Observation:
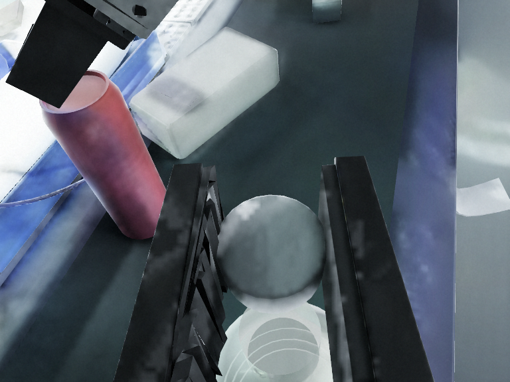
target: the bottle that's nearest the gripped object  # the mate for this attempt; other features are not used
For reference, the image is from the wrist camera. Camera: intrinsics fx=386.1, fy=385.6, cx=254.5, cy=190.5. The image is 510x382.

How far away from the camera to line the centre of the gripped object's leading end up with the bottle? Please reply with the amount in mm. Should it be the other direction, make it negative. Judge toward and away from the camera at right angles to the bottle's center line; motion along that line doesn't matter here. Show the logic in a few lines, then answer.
Bottom at [272, 263], bottle at [279, 330]
Gap along the axis ≈ 16.8 mm
Pushed straight on, it lands at [276, 291]
Its miss has a component of 38.9 px farther from the camera
Scale that way ≈ 3.55 px/mm
Offset = 38.9 / 3.55 = 11.0 mm
Final answer: -11.0

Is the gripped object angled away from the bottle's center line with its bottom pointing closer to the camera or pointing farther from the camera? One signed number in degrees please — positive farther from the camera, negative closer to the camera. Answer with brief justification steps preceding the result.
Bottom at [272, 263]
10 mm back along its center line: [271, 248]
If it were straight, that would be at [270, 243]
The difference has a component of 4.8 px closer to the camera
At about 3.82 px/mm, that's 4.8 / 3.82 = 1.3 mm
Its back end leans asin(1.3 / 10) = 7° that way, so its bottom points farther from the camera
Final answer: 7
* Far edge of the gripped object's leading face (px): [266, 219]
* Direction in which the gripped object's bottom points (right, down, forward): [0.08, 0.51, 0.86]
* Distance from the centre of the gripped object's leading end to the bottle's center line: 11.0 mm
